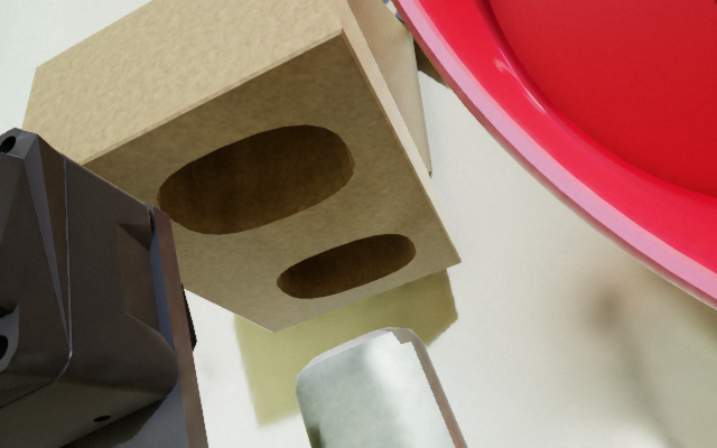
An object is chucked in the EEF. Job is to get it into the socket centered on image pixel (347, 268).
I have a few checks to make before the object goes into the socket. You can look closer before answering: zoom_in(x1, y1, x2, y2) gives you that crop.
zoom_in(170, 118, 500, 448)
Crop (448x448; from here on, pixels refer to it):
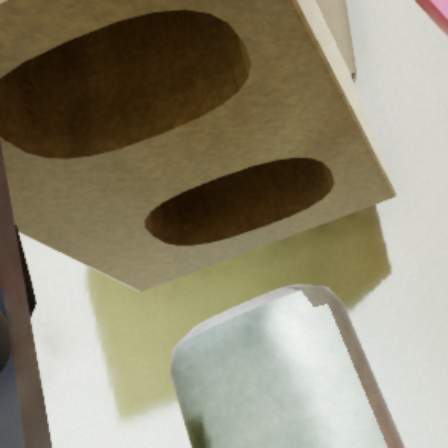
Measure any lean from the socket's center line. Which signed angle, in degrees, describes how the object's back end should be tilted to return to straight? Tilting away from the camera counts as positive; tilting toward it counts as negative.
-8°
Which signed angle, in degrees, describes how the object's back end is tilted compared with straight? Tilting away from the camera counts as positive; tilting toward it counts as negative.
+8°
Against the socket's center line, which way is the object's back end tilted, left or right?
right
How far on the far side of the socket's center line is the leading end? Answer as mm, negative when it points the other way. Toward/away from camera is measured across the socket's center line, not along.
20
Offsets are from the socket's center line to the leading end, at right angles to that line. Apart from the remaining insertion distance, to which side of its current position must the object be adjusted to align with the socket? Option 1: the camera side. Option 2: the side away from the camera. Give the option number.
1
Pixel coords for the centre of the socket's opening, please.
(240, 205)
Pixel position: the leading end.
(247, 309)
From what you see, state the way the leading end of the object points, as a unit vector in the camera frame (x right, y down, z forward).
[-0.35, -0.84, 0.41]
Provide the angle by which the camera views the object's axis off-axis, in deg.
79°
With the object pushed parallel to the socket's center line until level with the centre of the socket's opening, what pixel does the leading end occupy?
(233, 242)
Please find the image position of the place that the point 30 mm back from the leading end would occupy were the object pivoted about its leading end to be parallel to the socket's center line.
(274, 435)
